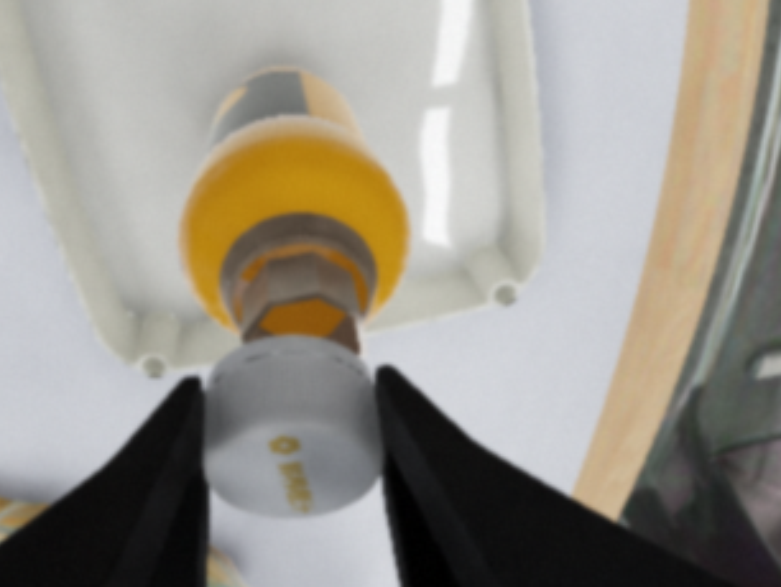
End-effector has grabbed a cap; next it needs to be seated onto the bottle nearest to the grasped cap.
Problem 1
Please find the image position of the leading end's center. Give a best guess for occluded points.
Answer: (289, 393)
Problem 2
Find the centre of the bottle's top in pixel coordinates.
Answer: (305, 345)
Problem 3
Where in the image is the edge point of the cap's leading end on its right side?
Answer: (373, 386)
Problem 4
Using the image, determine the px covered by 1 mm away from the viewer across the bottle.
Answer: 3.9
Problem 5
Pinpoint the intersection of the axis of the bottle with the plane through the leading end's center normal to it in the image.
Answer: (309, 385)
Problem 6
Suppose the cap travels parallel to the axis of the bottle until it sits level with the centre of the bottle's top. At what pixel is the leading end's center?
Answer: (287, 353)
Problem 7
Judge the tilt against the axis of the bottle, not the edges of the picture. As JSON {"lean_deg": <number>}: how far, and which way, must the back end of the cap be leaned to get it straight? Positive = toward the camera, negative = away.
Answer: {"lean_deg": 7.2}
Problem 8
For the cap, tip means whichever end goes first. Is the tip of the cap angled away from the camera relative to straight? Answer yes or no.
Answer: no
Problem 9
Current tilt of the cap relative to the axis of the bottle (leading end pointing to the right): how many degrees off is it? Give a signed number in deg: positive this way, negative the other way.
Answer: +0.7
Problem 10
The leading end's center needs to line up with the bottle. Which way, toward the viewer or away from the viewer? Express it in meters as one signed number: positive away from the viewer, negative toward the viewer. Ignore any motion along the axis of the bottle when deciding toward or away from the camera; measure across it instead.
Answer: -0.0017
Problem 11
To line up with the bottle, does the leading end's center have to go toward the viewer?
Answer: Yes
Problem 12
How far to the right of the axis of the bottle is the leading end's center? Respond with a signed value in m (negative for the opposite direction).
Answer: -0.0038
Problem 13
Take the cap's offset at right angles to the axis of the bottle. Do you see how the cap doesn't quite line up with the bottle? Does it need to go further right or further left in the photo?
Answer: It needs to go further right.
